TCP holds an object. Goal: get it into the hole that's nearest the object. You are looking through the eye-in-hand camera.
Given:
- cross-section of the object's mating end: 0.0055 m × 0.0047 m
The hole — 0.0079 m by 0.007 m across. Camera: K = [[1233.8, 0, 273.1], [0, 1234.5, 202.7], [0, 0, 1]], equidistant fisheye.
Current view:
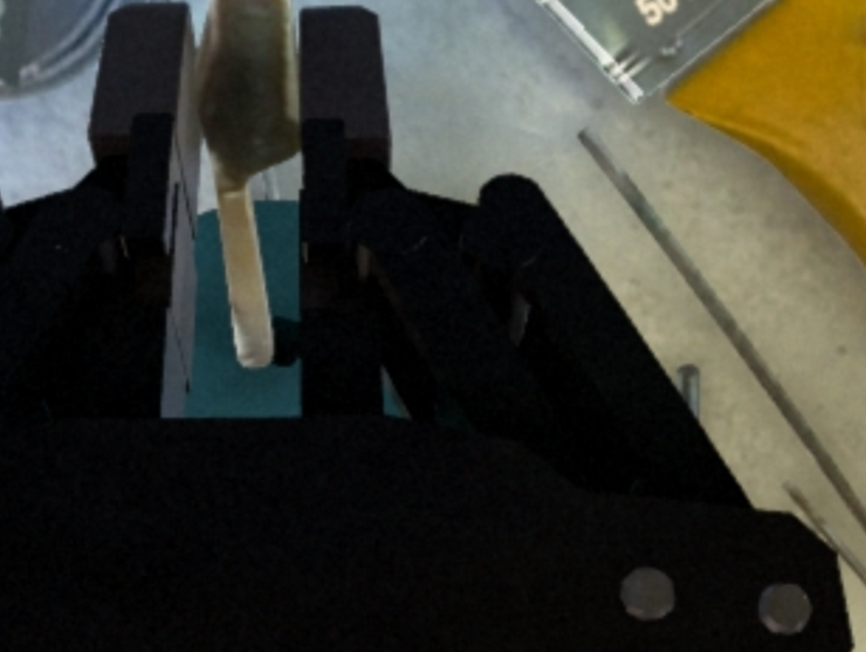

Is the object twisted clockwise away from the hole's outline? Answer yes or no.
No
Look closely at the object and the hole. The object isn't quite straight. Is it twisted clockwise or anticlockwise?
anticlockwise
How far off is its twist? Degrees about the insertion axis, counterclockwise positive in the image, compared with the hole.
+18
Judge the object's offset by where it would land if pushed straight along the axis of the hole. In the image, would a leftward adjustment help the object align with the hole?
No
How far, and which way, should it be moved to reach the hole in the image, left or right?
2.9 mm right
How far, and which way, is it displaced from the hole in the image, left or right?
2.9 mm left
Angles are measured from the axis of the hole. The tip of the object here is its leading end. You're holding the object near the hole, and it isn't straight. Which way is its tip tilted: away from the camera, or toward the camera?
toward
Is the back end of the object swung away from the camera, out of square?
Yes
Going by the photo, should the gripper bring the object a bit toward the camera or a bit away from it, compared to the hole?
A bit away from the camera, 2.4 mm.
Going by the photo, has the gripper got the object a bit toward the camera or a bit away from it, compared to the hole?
A bit toward the camera, 2.4 mm.
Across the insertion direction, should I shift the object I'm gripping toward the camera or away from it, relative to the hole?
I should shift it away from the camera.
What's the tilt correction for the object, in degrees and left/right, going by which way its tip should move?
4° left
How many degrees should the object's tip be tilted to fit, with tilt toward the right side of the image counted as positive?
-4°
